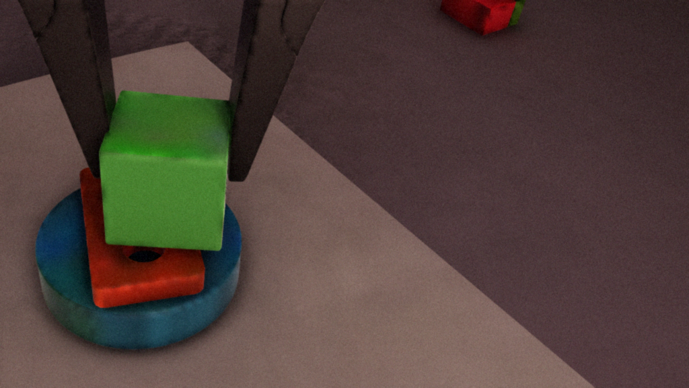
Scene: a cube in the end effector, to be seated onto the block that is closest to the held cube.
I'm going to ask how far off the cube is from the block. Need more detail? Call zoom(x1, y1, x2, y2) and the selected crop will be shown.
zoom(10, 0, 360, 350)
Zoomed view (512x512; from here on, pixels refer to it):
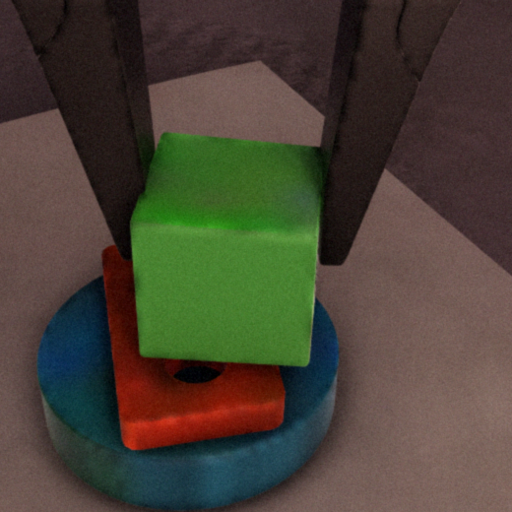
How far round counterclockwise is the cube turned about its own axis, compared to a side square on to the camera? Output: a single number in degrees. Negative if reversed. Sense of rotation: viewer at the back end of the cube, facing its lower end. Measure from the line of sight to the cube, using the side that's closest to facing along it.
-6
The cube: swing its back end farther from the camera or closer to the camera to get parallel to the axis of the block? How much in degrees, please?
Closer, 4 degrees
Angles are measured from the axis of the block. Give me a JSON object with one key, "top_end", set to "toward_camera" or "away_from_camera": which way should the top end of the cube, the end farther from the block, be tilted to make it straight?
{"top_end": "toward_camera"}
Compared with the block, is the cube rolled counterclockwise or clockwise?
Clockwise
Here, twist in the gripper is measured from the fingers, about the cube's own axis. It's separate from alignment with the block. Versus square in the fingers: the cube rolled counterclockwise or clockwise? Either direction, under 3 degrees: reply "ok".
Clockwise
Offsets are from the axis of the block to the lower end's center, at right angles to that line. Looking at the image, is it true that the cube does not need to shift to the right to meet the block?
Yes
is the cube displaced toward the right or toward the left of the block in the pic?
toward the right
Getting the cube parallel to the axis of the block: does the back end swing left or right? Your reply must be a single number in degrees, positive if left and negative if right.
+1
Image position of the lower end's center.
(234, 311)
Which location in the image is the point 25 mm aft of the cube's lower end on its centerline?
(235, 191)
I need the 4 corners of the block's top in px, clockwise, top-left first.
(99, 244), (243, 231), (289, 399), (119, 425)
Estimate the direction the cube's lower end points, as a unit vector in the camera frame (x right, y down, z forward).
[-0.16, 0.79, 0.60]
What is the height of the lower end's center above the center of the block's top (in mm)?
1.3 mm
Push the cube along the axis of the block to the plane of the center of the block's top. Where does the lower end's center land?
(234, 317)
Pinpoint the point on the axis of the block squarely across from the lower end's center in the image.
(188, 312)
